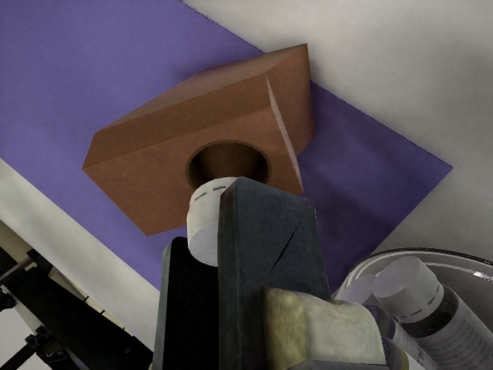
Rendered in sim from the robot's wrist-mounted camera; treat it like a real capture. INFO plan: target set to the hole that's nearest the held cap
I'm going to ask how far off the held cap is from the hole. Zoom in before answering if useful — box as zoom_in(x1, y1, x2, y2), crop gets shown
zoom_in(170, 120, 320, 270)
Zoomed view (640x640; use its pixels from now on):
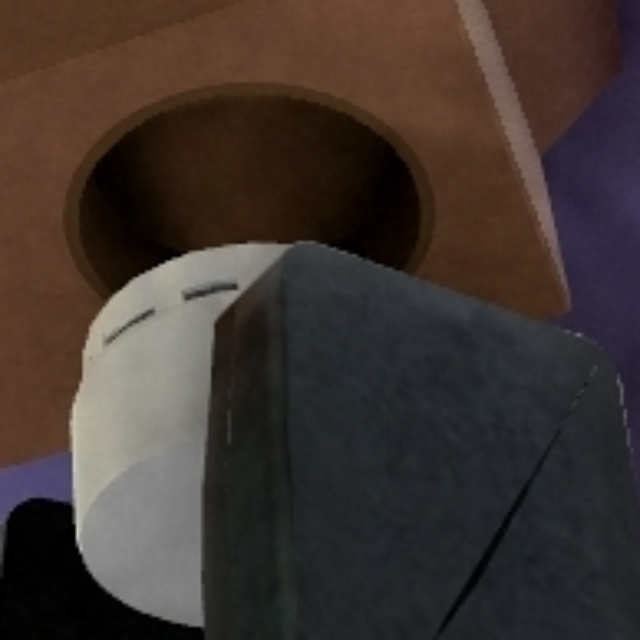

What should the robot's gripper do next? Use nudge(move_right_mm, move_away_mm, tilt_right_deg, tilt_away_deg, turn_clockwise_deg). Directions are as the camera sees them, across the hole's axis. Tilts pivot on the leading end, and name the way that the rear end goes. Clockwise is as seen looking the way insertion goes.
nudge(0.2, 1.6, -2, -2, 0)
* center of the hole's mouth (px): (250, 226)
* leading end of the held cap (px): (251, 355)
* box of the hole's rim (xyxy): [78, 94, 420, 340]
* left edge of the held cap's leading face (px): (83, 365)
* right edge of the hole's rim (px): (420, 222)
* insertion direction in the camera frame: [-0.05, -0.72, 0.69]
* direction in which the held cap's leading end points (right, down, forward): [-0.09, -0.74, 0.66]
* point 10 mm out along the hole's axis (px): (253, 335)
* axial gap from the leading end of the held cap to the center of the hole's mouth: 13 mm
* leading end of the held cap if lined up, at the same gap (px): (254, 371)
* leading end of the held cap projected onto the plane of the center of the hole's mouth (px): (247, 209)
